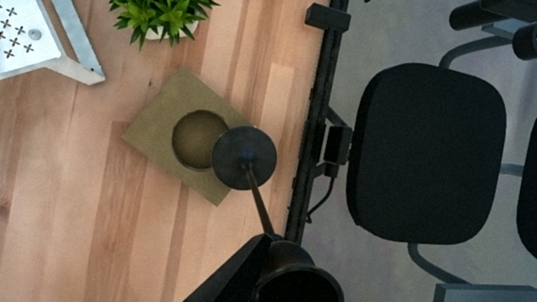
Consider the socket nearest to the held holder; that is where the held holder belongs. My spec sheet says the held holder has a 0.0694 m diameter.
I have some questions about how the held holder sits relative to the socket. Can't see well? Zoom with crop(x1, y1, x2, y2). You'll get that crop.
crop(180, 10, 460, 290)
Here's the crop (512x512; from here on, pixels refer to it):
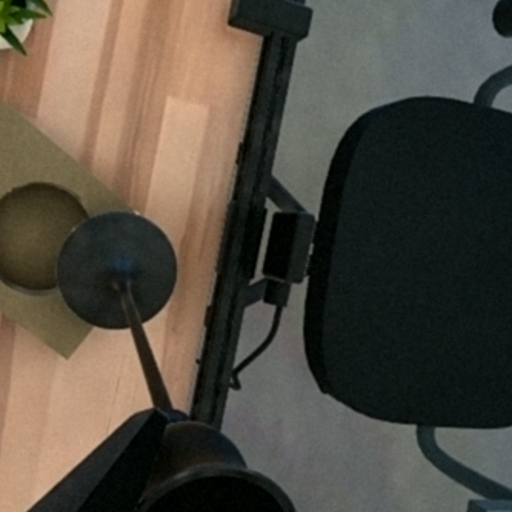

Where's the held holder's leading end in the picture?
[117, 270]

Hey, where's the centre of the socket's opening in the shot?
[42, 239]

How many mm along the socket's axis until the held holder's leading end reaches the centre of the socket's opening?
Can't tell exactly from nearly end-on: about 15 to 51 mm. A look from the side would settle it.

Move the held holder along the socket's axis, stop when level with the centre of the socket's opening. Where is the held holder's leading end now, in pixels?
[108, 265]

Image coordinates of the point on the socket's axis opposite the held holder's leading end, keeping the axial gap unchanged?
[45, 242]

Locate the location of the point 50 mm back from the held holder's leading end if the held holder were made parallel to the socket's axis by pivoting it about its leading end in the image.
[135, 281]

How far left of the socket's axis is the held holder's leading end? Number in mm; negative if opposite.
-40

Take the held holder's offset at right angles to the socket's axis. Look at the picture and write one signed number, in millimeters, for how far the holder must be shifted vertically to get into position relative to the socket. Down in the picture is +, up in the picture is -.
-17 mm

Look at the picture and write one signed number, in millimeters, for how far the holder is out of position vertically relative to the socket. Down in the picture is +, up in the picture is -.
+17 mm

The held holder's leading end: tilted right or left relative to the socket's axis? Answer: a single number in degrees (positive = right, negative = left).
6

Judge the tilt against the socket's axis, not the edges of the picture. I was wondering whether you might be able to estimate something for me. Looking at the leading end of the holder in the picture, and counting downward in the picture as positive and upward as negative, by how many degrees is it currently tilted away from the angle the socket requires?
-7°

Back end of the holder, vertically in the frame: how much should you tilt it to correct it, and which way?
7°, up
